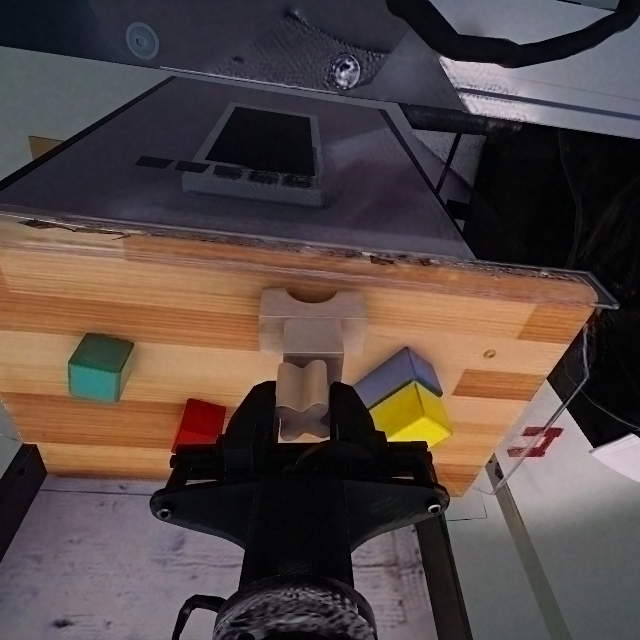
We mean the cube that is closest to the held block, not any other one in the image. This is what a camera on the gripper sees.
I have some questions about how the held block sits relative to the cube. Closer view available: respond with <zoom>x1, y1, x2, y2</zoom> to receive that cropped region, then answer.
<zoom>240, 330, 370, 460</zoom>
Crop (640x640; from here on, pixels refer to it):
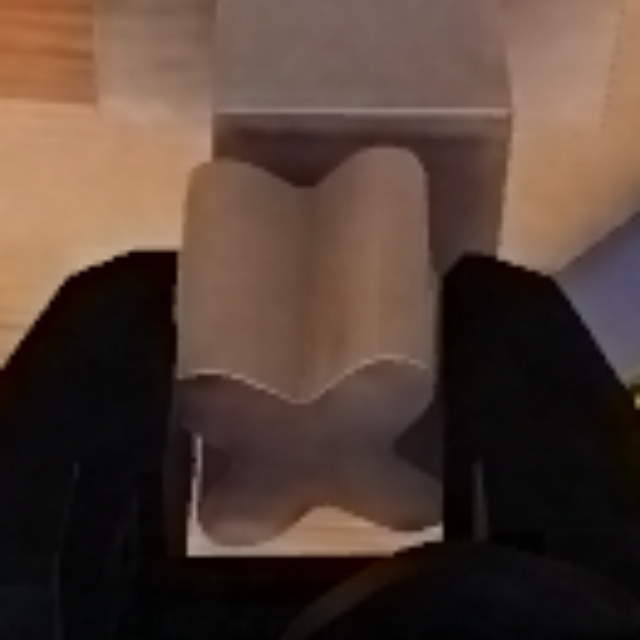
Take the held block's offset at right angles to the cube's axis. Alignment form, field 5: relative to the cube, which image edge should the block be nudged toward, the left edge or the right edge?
Right edge
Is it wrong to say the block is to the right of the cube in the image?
Yes
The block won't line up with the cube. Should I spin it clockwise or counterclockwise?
Spin it 9.1° clockwise.
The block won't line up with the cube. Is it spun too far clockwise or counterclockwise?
It's spun 9.1° too far counterclockwise.
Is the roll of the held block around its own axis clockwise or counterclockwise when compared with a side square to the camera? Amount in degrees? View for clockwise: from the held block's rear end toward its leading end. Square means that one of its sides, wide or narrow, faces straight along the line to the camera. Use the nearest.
Counterclockwise, 8.2°
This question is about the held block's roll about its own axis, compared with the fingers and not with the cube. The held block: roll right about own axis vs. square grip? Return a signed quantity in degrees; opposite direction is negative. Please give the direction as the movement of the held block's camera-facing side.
-6.5
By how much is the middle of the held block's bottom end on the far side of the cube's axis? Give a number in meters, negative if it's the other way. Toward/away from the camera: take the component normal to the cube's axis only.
-0.0003
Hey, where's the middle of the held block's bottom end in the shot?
[316, 238]
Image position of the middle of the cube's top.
[359, 216]
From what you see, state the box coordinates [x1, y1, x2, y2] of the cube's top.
[210, 109, 518, 313]
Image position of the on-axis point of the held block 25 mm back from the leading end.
[313, 431]
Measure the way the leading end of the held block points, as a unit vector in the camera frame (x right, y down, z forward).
[-0.02, -0.59, 0.81]
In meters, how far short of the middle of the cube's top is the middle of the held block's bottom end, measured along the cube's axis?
0.0033 m
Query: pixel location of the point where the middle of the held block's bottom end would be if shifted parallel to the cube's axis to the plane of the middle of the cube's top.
[316, 215]
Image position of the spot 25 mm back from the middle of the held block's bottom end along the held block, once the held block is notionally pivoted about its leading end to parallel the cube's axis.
[318, 438]
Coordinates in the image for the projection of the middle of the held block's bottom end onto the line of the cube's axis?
[359, 240]
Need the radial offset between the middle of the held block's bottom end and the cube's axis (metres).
0.0044 m
